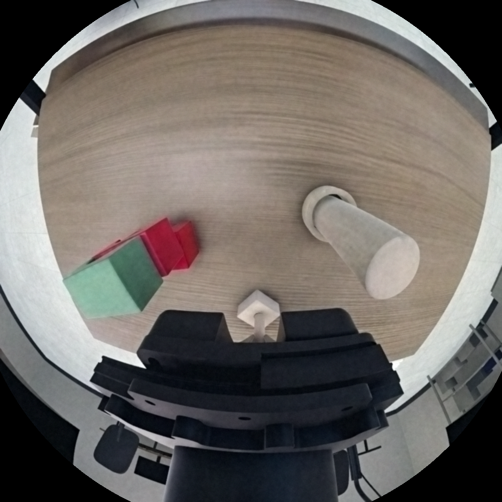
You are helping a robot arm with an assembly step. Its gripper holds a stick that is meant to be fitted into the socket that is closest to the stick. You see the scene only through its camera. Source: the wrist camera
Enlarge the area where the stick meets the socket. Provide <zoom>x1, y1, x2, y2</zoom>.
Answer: <zoom>210, 260, 310, 360</zoom>
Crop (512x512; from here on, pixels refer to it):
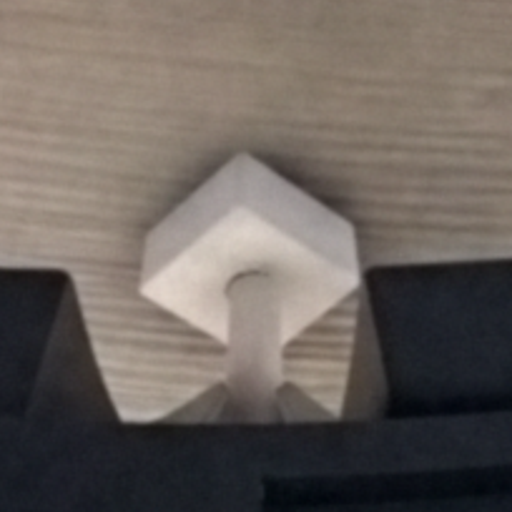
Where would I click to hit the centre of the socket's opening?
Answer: (252, 292)
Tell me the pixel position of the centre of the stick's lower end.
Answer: (254, 290)
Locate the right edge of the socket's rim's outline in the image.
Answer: (278, 292)
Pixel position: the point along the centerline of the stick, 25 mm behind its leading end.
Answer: (253, 400)
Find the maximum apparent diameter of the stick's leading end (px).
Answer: 51 px
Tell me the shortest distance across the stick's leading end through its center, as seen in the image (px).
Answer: 35 px
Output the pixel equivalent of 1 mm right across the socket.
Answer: 5.5
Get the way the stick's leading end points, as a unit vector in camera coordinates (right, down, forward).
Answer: [0.04, -0.44, 0.90]
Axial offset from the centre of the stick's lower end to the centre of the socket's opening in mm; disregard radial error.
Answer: 4 mm
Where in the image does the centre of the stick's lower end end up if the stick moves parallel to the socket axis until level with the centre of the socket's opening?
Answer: (254, 276)
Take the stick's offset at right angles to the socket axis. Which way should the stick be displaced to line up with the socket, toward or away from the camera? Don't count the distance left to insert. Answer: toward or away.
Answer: away
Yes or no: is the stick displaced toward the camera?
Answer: Yes
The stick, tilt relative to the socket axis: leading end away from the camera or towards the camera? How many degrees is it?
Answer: Towards, 2 deg
